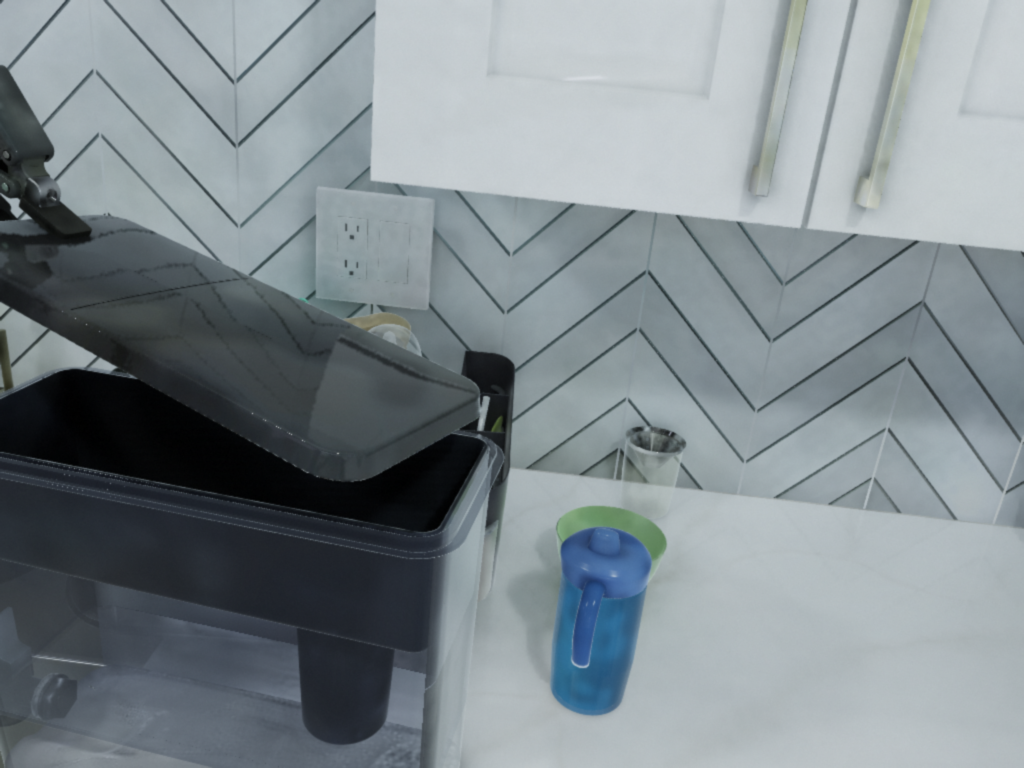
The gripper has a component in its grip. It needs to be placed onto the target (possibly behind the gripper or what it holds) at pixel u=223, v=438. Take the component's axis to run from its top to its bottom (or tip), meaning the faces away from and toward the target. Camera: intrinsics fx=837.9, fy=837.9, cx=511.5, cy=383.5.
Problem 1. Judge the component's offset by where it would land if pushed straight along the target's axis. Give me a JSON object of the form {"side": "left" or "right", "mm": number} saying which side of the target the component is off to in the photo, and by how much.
{"side": "left", "mm": 9}
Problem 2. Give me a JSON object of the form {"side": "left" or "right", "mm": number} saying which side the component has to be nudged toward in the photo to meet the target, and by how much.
{"side": "right", "mm": 9}
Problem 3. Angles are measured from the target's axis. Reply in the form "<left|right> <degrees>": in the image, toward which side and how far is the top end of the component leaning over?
right 9
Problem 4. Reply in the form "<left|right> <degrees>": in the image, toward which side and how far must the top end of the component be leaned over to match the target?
left 9
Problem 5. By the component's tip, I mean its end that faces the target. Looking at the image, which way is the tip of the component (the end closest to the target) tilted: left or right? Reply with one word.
left
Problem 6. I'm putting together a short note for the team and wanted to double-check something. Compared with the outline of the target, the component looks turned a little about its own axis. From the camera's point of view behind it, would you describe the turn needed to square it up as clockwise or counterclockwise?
Counterclockwise
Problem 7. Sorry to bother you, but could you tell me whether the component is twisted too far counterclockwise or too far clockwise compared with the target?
Clockwise
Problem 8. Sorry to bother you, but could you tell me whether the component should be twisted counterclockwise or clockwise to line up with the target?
Counterclockwise
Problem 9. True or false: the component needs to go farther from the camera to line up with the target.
False
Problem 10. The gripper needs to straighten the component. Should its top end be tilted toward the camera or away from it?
away
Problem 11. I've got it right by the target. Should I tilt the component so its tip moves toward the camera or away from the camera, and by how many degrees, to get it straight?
Tip toward the camera, 5°
